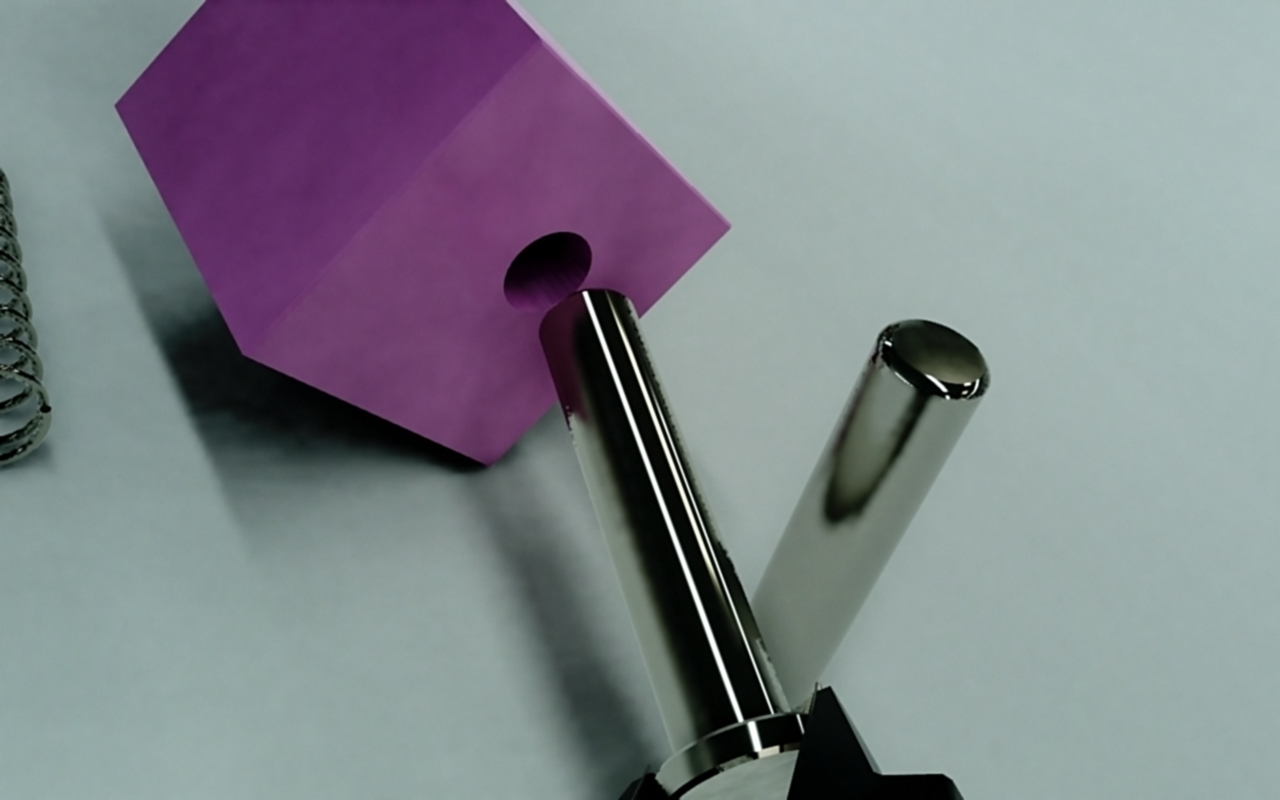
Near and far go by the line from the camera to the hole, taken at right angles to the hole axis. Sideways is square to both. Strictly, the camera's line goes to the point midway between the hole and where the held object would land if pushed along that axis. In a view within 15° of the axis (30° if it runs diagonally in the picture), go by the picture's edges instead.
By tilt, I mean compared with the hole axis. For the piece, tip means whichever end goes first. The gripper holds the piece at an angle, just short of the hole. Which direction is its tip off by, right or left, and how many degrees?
Right, 14 degrees

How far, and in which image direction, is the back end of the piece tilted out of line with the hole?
14° to the left

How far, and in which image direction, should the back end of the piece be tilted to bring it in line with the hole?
14° to the right

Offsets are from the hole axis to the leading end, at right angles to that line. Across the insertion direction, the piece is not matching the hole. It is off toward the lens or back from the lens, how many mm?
Toward the lens, 2.4 mm.

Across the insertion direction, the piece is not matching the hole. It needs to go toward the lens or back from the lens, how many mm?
Back from the lens, 2.4 mm.

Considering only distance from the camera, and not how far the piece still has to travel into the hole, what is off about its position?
It is too close to the camera
